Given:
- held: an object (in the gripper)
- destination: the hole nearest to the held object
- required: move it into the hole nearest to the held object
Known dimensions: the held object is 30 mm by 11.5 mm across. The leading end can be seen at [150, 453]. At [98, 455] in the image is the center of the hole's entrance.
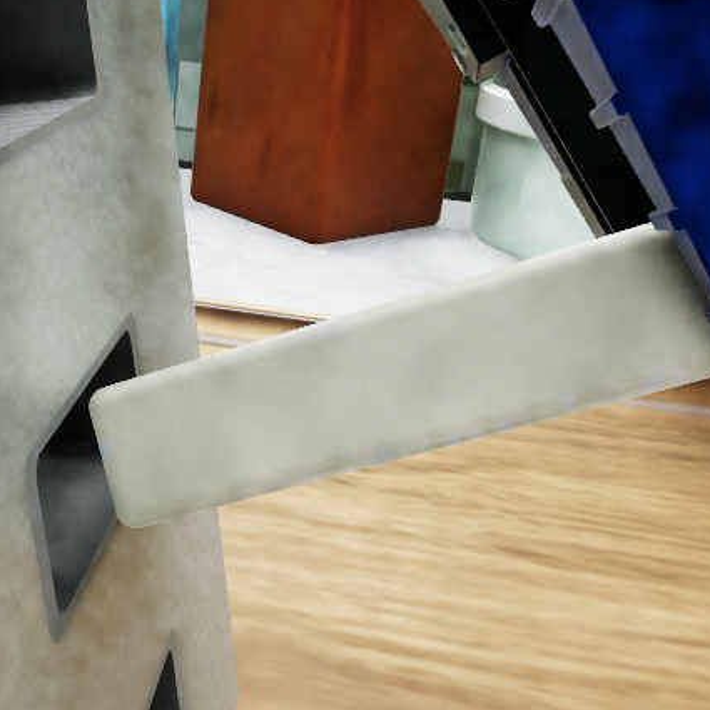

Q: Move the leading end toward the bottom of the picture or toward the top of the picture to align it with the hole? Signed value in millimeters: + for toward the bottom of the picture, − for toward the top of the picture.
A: 0
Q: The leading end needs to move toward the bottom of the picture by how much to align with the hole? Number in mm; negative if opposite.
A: 0
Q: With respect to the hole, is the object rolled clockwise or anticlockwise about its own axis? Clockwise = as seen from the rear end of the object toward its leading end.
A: clockwise
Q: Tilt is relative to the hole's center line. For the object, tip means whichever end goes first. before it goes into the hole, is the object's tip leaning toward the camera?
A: no
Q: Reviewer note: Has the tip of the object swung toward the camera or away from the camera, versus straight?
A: The tip has swung 3° away from the camera.
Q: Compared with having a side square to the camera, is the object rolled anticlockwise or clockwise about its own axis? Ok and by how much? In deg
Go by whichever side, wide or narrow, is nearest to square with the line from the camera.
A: 1° clockwise
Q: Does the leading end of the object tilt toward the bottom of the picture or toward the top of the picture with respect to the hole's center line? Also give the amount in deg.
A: 14° down
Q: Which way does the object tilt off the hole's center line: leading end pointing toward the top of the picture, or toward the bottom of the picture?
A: down
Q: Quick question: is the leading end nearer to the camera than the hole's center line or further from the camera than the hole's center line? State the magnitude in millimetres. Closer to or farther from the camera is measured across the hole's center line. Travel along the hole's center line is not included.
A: 0 mm
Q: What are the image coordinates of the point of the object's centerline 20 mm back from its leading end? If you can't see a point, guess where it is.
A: [363, 393]
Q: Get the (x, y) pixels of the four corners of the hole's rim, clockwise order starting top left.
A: [128, 325], [145, 451], [59, 623], [33, 462]
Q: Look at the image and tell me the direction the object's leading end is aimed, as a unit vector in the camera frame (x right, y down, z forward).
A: [-0.92, 0.29, 0.27]
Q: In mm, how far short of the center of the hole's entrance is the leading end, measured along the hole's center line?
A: 5 mm
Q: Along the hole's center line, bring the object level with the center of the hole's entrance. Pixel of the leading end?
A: [99, 454]
